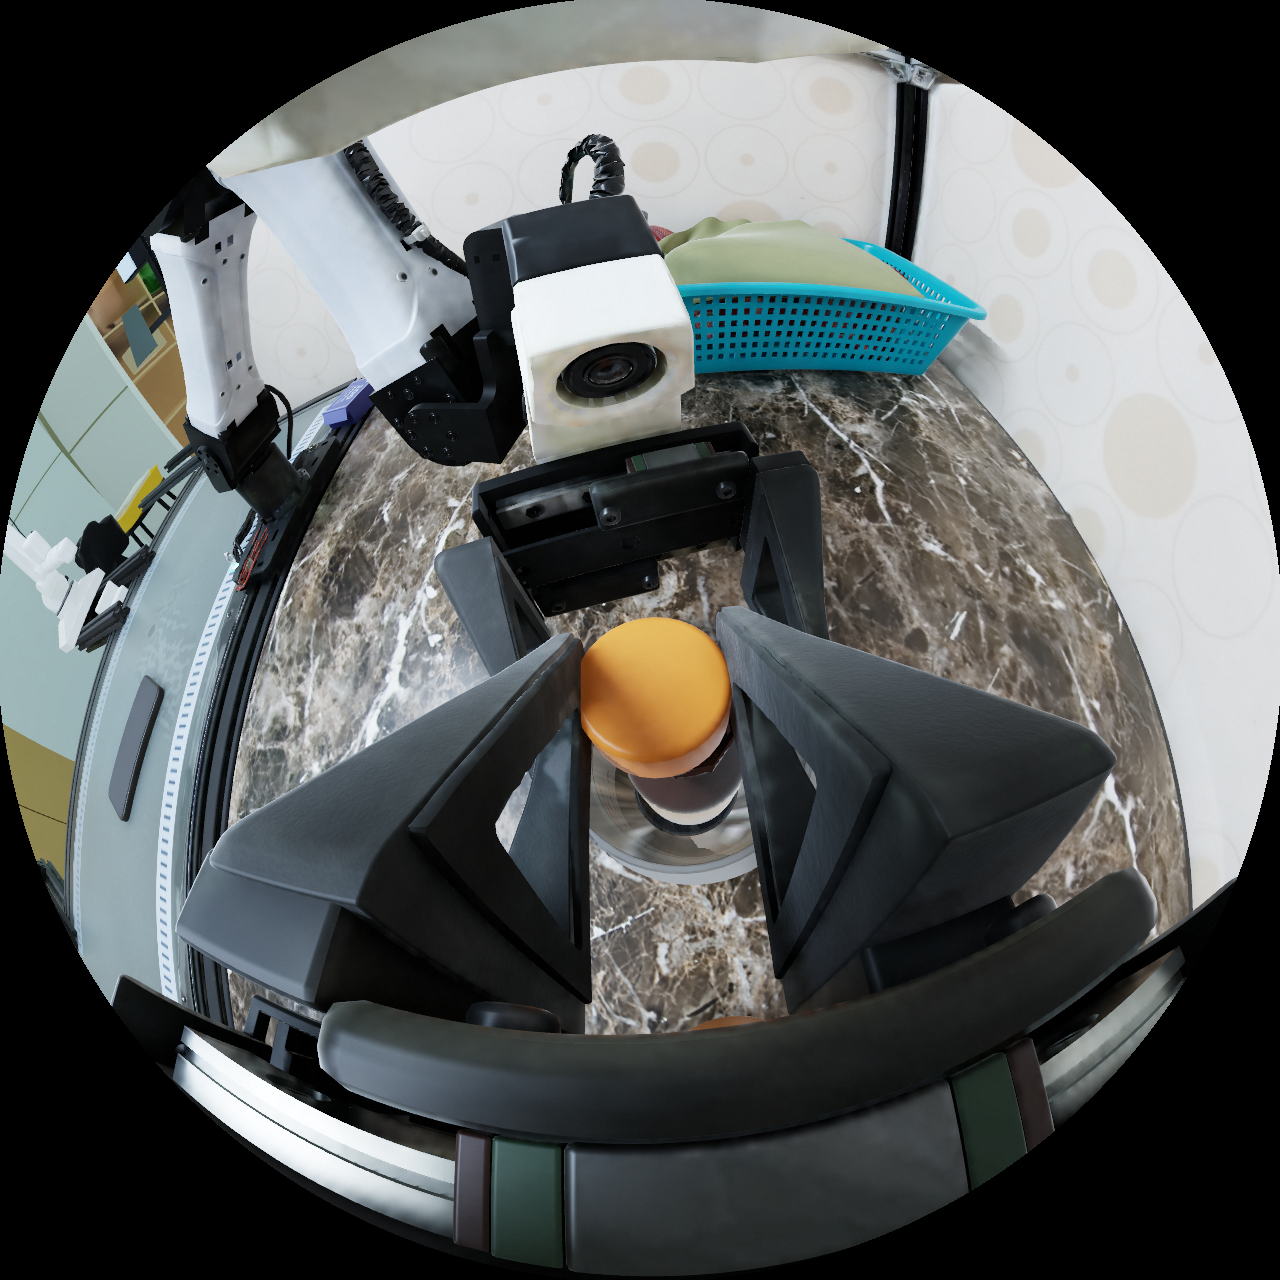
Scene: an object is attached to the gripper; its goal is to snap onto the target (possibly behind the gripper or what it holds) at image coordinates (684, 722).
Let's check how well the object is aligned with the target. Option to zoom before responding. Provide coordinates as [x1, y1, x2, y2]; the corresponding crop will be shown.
[550, 600, 830, 880]
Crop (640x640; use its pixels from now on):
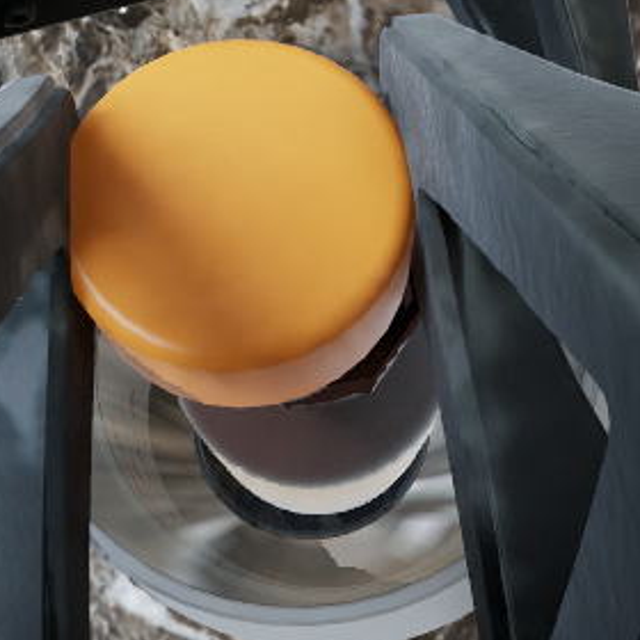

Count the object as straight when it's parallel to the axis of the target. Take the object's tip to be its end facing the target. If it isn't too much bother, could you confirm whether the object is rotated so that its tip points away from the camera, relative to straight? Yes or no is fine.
No

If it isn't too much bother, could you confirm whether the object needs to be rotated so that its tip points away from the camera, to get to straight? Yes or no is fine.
Yes

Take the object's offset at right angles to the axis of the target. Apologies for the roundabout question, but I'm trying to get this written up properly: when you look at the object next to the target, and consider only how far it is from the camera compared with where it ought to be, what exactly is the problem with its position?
It's too close to the camera

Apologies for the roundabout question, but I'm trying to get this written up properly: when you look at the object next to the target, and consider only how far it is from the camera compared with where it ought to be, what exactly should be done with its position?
Move it farther from the camera

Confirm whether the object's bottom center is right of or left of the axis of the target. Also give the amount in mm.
6.0 mm left

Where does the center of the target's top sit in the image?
[307, 279]

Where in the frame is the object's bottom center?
[245, 247]

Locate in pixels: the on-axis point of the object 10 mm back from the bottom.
[234, 204]

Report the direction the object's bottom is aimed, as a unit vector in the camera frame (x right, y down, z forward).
[0.14, 0.52, 0.84]

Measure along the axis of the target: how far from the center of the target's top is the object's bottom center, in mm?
16.5 mm

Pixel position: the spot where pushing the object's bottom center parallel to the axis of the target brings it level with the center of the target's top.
[256, 293]

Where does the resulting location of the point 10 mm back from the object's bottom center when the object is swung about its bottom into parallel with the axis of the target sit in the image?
[236, 211]
